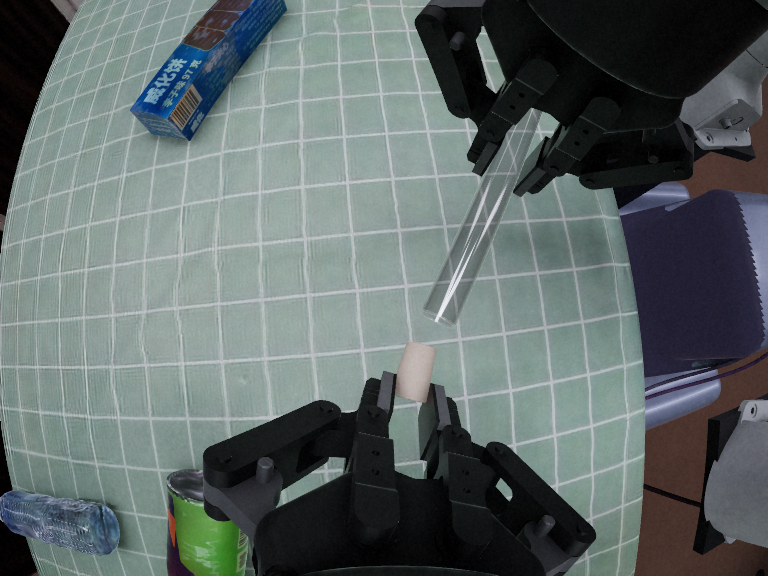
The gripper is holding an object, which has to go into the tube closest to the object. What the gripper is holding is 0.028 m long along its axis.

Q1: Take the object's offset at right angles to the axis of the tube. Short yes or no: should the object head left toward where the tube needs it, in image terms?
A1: No

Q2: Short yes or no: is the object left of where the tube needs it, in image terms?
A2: Yes

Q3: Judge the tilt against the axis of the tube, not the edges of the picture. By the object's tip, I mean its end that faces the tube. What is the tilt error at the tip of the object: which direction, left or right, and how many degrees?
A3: Left, 11°

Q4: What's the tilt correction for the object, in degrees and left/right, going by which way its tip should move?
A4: 11° right

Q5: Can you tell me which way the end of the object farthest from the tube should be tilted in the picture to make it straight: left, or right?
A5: Left
